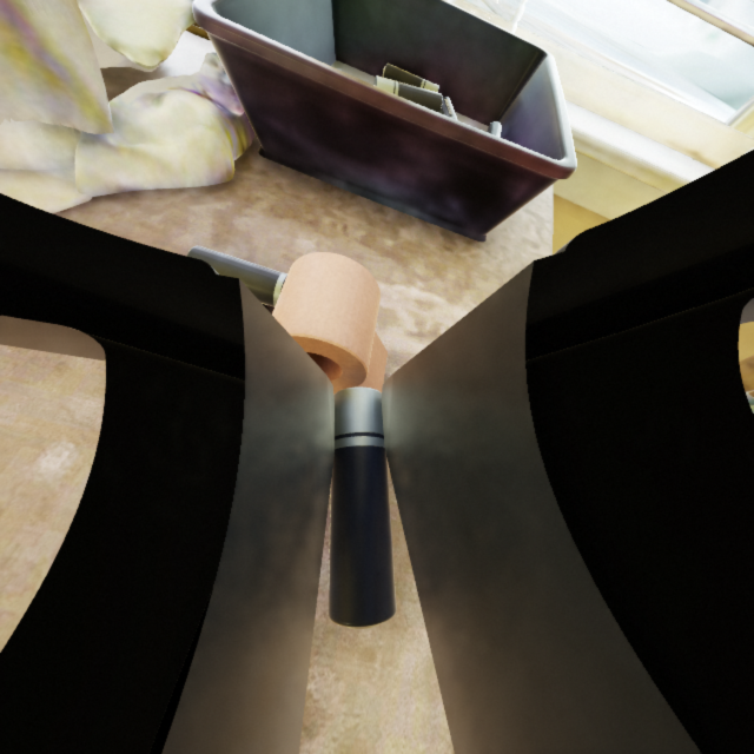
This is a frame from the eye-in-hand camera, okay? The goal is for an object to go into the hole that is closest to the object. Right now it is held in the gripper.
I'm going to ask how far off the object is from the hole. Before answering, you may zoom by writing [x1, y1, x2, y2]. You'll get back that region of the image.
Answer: [200, 270, 540, 610]
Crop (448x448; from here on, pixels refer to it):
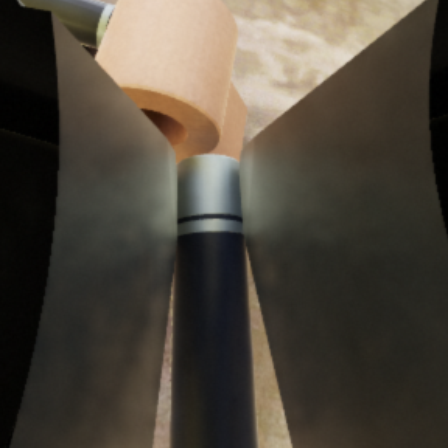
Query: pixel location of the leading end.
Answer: (208, 161)
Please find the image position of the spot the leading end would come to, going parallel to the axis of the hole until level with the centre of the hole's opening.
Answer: (210, 147)
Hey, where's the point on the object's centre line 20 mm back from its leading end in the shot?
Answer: (210, 258)
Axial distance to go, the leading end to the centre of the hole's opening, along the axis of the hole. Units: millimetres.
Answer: 3.5 mm
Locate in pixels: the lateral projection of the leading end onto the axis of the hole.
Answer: (146, 143)
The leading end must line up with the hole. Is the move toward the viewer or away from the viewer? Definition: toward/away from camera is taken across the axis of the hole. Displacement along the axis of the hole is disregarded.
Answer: Toward
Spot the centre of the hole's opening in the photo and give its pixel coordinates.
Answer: (150, 128)
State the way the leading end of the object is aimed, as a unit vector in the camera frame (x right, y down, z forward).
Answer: [-0.05, -0.90, 0.43]
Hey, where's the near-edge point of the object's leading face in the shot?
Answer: (213, 148)
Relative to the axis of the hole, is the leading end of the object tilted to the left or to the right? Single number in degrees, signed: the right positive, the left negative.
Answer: -11
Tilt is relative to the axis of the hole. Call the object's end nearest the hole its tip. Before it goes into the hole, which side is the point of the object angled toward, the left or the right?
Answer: It's angled toward the left.
